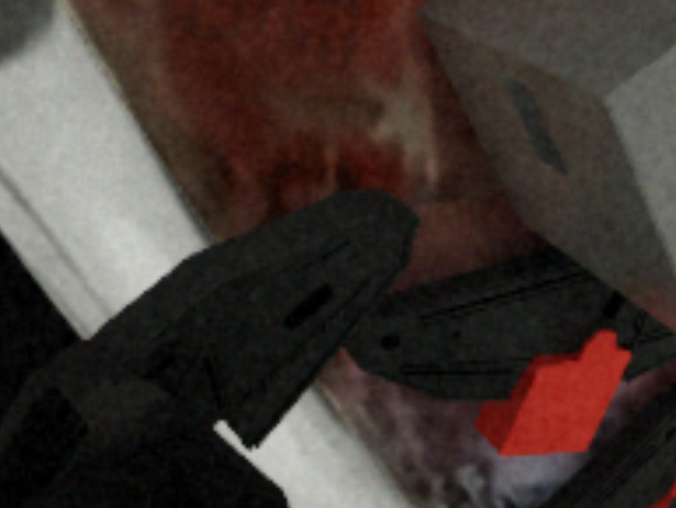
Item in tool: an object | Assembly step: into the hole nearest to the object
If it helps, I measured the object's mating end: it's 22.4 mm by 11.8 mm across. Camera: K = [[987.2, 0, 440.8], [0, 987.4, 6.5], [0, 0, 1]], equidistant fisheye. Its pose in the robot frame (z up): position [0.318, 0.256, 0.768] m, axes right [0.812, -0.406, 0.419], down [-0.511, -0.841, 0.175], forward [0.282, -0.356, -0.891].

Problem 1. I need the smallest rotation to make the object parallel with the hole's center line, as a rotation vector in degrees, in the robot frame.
[0, -10, -2]
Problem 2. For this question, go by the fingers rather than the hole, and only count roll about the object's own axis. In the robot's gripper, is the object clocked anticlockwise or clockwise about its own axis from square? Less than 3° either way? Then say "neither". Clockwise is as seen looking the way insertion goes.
clockwise
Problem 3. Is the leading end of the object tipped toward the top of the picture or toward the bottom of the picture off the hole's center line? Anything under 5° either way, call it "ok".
up
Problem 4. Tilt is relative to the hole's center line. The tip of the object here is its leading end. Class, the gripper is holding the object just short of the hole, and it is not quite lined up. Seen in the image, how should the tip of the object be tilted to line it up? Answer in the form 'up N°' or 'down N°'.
down 7.0°
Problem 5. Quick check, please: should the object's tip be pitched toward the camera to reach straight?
Yes
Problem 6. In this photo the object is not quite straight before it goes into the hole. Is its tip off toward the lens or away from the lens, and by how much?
Away from the lens, 7.8°
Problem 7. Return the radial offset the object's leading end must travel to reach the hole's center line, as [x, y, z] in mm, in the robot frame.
[0.0, 0.8, 4.7]
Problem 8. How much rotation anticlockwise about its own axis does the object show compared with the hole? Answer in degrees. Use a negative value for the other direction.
-18.8
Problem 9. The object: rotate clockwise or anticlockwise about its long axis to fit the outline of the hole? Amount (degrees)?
anticlockwise, 18.8°
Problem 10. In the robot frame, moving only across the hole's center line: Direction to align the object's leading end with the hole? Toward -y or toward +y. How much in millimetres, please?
+y, 0.8 mm
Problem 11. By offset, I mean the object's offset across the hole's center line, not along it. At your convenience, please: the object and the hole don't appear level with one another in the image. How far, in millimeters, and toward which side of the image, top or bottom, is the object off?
Toward the top, 1.7 mm
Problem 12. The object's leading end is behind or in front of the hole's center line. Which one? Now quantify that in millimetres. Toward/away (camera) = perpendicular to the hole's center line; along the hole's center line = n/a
Hard to tell from this view: somewhere between 4.0 mm in front and 7.0 mm behind. A closer look or another angle would help.
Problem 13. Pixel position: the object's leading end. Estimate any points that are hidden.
[402, 204]
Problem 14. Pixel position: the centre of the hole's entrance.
[534, 124]
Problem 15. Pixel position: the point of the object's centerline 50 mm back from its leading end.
[215, 364]
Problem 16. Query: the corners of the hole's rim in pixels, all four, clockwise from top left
[498, 72], [528, 87], [569, 176], [539, 158]
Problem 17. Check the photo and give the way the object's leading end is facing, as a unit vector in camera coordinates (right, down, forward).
[0.71, -0.57, 0.42]
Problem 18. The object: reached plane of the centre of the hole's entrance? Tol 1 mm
no
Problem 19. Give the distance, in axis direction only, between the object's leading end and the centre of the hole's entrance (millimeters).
31.5 mm
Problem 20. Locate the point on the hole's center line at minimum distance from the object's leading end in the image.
[409, 209]
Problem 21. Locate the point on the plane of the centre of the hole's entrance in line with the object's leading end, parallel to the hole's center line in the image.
[524, 121]
